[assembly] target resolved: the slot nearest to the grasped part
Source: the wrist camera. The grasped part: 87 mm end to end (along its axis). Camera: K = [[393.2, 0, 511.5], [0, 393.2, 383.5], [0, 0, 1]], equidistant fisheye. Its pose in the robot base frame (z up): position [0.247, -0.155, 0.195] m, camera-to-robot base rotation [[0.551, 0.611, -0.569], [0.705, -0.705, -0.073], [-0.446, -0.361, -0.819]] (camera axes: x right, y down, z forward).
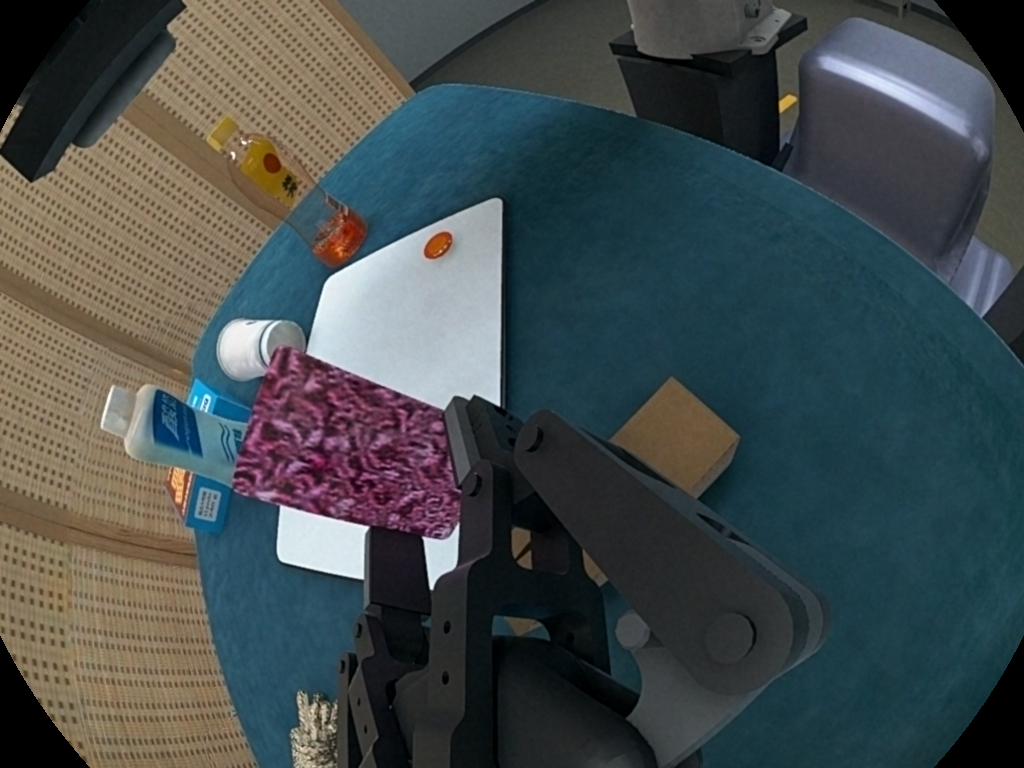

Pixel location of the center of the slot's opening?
(561, 515)

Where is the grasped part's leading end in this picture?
(482, 493)

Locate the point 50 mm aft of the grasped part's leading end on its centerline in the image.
(358, 459)

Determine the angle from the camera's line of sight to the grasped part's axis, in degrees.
54 degrees

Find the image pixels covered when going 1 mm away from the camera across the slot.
2.5

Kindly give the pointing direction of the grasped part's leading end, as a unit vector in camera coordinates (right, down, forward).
[0.75, 0.35, 0.57]

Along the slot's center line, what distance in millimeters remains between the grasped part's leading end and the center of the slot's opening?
14 mm

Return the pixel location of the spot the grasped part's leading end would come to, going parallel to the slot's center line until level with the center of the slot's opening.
(499, 497)

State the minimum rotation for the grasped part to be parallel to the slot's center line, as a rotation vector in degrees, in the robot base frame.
[-14, 18, 0]

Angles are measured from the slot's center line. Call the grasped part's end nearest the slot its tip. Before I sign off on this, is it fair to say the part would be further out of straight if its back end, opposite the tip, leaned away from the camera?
Yes

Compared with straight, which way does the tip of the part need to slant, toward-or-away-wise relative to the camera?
Away from the camera

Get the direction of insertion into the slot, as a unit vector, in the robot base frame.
[0.00, 0.00, -1.00]

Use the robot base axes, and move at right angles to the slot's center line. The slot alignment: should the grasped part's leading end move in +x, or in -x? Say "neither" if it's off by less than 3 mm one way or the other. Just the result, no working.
+x

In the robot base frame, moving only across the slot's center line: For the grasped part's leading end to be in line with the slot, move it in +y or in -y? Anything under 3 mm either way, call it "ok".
+y

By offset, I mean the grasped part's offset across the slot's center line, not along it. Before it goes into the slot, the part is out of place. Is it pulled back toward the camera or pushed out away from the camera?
Pushed out

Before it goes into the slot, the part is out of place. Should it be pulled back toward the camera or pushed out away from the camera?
Pulled back

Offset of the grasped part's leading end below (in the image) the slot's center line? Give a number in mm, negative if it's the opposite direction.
-2

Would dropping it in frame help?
Yes
